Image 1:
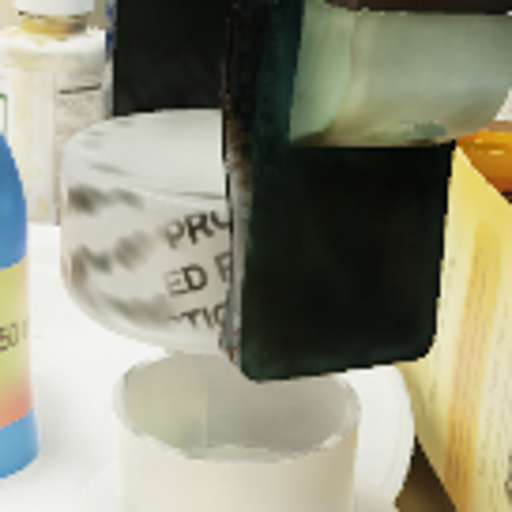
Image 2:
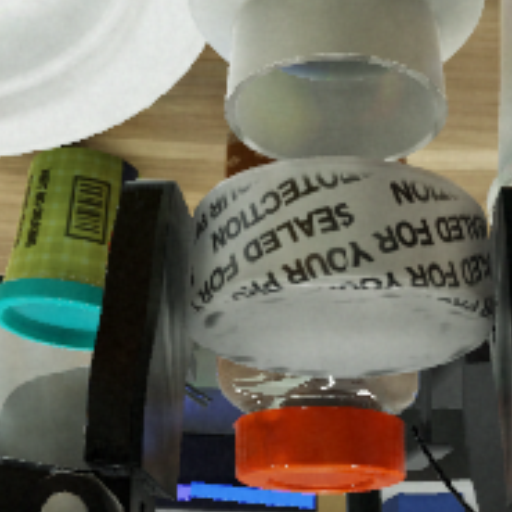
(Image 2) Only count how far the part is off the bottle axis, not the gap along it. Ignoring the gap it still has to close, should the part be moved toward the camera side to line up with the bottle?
Yes
